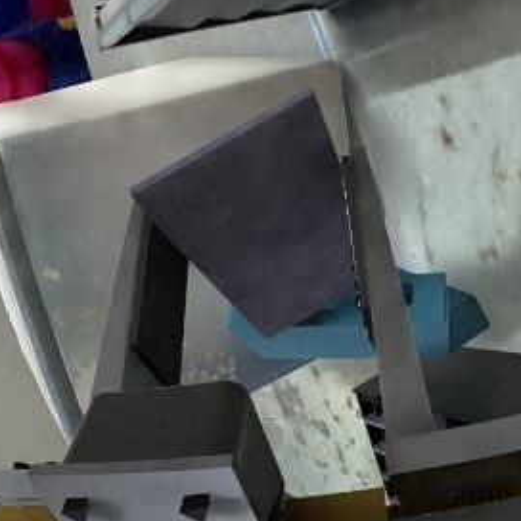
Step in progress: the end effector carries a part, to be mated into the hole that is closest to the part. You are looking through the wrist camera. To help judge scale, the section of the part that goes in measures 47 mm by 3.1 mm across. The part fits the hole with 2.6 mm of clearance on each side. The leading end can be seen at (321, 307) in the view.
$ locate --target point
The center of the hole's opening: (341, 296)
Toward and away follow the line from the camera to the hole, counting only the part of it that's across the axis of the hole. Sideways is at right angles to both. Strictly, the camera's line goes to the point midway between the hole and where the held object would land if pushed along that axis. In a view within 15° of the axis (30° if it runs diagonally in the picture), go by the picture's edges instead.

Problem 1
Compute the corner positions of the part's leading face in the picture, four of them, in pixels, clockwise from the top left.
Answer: (263, 334), (375, 272), (378, 277), (266, 340)
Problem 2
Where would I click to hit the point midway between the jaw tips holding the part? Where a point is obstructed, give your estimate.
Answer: (259, 206)
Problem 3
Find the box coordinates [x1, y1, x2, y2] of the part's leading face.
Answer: [263, 272, 378, 340]
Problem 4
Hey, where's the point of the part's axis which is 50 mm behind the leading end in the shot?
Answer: (286, 250)
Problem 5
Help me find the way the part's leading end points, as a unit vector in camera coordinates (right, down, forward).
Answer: [0.26, 0.52, 0.81]
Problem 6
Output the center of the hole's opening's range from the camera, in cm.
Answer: 23.4 cm
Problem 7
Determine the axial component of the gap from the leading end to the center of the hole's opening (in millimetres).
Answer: 1.6 mm
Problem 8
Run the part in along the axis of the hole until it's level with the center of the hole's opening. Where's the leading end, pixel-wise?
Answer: (322, 308)
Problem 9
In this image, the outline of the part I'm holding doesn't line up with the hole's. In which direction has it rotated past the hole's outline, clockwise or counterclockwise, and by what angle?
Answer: Counterclockwise, 30°.
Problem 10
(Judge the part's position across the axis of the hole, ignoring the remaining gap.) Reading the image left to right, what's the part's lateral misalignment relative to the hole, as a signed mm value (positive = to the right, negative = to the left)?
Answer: -8.1 mm
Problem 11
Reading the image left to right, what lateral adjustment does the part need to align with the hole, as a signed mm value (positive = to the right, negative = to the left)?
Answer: +8.1 mm
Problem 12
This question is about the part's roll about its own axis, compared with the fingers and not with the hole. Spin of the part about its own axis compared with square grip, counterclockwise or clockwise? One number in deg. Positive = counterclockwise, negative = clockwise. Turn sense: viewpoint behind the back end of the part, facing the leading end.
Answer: 21
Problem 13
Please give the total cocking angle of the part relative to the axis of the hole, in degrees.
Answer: 1°
